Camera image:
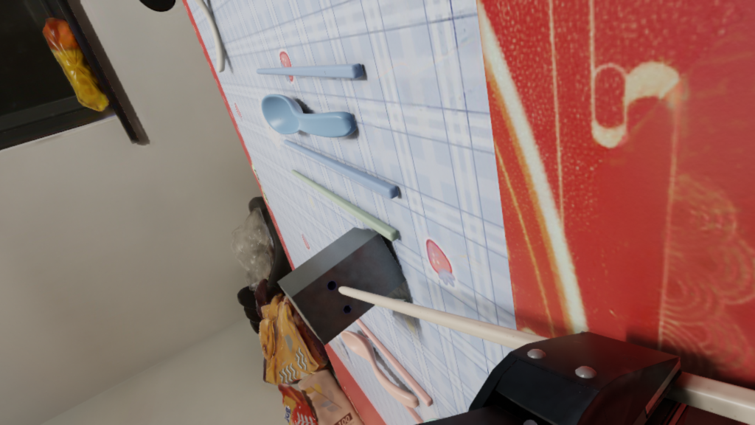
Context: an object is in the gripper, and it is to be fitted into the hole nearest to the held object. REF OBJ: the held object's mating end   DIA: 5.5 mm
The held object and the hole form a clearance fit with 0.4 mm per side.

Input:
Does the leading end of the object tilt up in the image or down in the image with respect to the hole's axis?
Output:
Down
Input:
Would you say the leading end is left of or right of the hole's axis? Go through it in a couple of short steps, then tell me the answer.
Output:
Leading end at (339, 289), hole at (331, 285)
Gap along the axis ≈ 23.5 mm
Pushed straight in, it lands at (328, 281)
Its miss has a component of 3.3 px left
Scale that way ≈ 1.37 px/mm
Offset = 3.3 / 1.37 = 2.4 mm
Answer: Left
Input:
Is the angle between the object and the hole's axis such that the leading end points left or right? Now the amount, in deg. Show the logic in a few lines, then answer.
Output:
Leading end at (339, 289)
50 mm back along its center line: (386, 302)
If it were straight, that would be at (369, 309)
The difference has a component of 17.7 px right
At about 1.69 px/mm, that's 17.7 / 1.69 = 10.5 mm
Its back end leans asin(10.5 / 50) = 12° that way, so its leading end points left
Answer: Left, 12°
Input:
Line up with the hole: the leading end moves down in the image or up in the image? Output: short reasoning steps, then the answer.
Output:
Leading end at (339, 289), hole at (331, 285)
Gap along the axis ≈ 23.5 mm
Pushed straight in, it lands at (328, 281)
Its miss has a component of 4.4 px up in the image
Scale that way ≈ 1.41 px/mm
Offset = 4.4 / 1.41 = 3.1 mm
Answer: Down
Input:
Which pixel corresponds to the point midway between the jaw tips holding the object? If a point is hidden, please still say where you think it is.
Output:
(627, 369)
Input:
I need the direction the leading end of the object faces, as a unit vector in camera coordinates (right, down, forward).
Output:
[-0.59, 0.00, 0.81]
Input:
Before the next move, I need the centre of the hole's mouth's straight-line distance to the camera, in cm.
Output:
29.2 cm
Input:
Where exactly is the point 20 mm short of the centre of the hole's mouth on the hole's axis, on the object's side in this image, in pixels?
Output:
(341, 292)
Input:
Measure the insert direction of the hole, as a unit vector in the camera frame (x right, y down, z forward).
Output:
[-0.41, -0.05, 0.91]
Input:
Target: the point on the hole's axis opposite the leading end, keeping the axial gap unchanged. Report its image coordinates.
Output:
(342, 293)
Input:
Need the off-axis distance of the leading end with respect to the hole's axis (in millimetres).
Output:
3.9 mm
